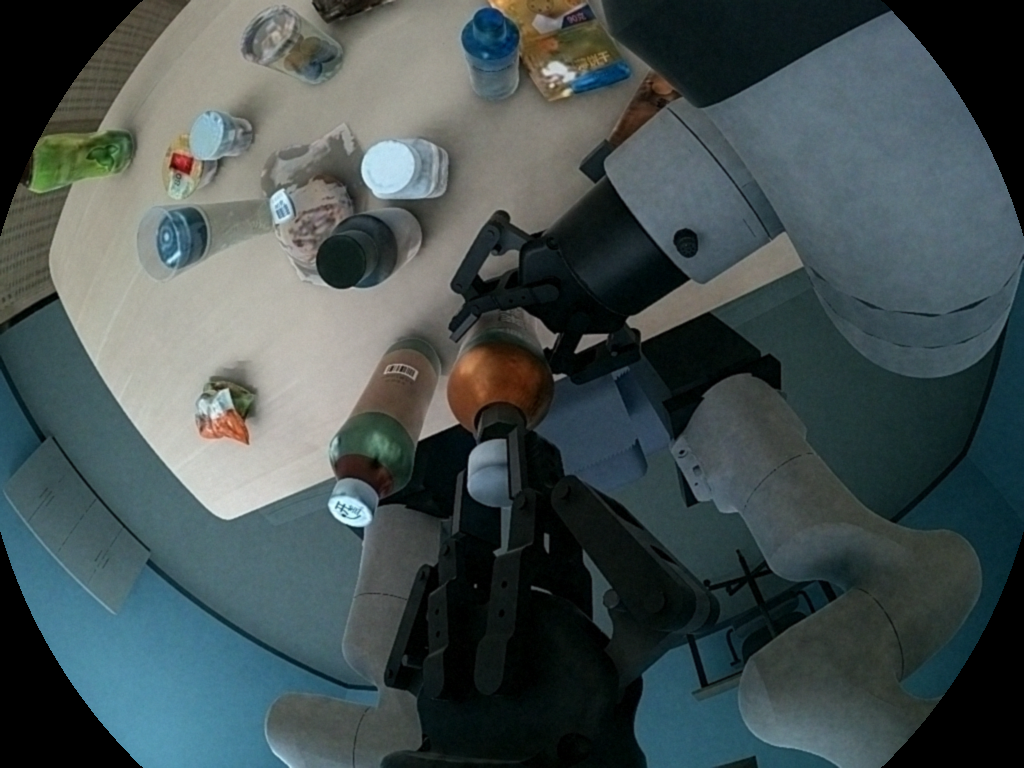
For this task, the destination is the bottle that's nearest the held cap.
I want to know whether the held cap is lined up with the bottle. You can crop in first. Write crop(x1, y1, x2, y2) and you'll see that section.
crop(430, 390, 560, 520)
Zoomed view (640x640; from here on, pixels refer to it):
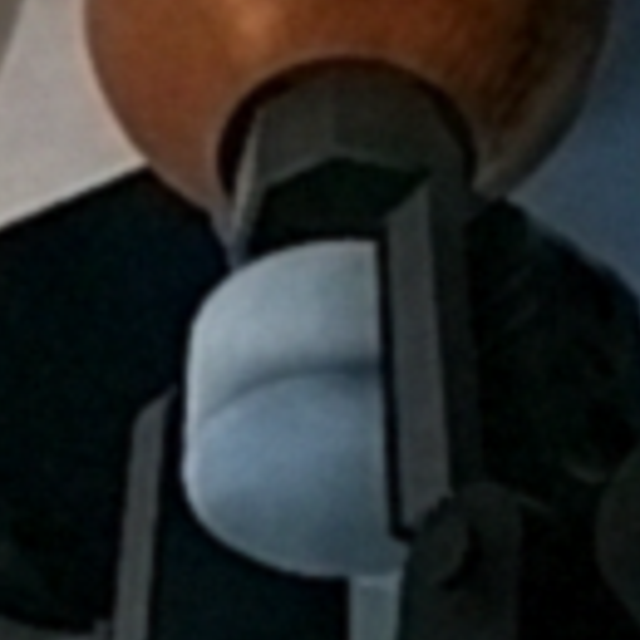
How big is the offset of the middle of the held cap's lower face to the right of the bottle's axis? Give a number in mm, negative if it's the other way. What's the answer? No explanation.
-0.2
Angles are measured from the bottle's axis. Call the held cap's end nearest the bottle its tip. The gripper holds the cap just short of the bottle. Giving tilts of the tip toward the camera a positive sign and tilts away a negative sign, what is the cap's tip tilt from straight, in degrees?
+6°
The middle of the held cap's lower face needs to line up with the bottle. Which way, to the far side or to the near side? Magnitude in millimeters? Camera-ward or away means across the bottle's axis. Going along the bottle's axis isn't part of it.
far side, 0.1 mm
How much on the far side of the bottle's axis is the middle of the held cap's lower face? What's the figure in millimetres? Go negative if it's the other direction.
-0.1
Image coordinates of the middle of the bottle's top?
(349, 241)
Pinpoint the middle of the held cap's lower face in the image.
(347, 345)
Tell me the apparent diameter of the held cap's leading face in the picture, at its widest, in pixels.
312 px
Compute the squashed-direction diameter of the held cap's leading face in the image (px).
208 px
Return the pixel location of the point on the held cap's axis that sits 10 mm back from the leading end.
(350, 426)
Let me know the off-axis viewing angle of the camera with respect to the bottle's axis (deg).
39°
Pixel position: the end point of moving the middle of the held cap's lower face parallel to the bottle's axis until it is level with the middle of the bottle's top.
(347, 240)
